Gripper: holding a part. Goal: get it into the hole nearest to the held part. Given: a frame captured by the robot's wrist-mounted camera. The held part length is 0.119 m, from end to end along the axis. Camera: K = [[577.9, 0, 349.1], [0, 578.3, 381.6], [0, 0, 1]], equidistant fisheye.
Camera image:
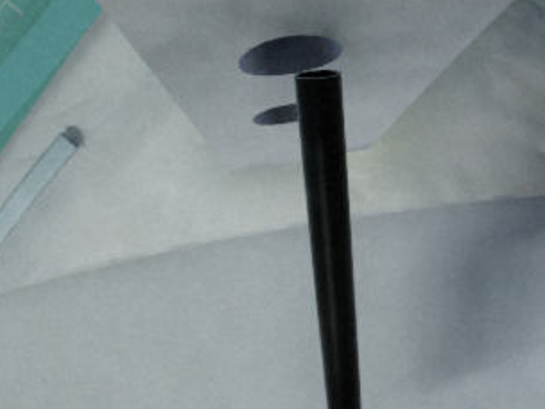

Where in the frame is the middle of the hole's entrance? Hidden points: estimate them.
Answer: [290, 56]
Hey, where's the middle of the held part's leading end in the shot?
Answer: [317, 73]
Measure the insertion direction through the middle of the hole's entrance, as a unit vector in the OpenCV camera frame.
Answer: [-0.18, -0.95, -0.25]
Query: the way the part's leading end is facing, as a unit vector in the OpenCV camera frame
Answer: [-0.06, -0.78, -0.63]
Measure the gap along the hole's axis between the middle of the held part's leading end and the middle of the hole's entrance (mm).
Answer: 2
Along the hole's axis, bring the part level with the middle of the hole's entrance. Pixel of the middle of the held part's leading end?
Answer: [314, 53]
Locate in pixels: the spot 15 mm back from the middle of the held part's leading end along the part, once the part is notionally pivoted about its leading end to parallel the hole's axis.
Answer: [352, 263]
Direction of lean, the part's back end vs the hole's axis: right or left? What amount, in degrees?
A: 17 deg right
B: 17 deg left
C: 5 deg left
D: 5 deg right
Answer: C
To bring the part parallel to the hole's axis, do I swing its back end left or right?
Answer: Right
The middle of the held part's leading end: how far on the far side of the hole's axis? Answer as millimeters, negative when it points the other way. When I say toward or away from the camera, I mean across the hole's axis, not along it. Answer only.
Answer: 0
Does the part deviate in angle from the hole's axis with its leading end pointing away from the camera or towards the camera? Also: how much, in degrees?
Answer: 24 deg towards
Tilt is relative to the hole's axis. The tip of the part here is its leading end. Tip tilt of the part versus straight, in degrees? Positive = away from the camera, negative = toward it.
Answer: -24°
